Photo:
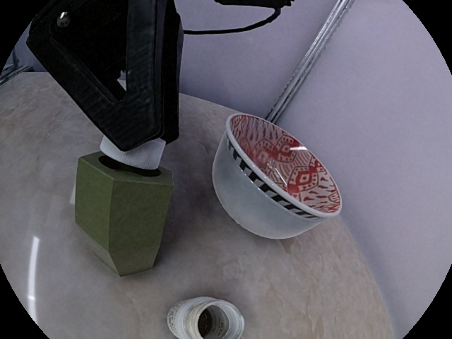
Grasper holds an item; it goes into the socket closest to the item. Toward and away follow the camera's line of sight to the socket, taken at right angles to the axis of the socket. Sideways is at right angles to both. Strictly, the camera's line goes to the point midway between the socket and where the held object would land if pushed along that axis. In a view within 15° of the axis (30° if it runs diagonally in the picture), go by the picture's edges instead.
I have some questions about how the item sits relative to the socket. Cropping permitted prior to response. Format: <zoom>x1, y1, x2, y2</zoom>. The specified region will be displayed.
<zoom>70, 100, 200, 230</zoom>
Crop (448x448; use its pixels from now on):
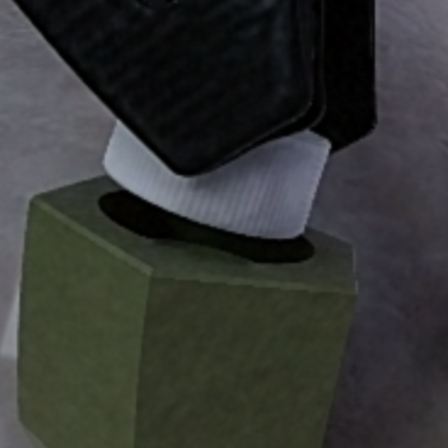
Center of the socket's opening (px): x=207, y=222
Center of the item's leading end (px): x=203, y=194
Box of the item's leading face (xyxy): [102, 156, 302, 239]
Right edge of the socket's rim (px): x=314, y=247
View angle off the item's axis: 78 deg
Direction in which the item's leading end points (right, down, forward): [-0.40, 0.91, 0.07]
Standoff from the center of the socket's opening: 3.6 mm
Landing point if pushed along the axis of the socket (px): x=197, y=223

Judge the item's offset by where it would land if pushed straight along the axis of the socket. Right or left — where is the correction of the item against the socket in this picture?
Right

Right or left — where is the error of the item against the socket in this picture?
Left
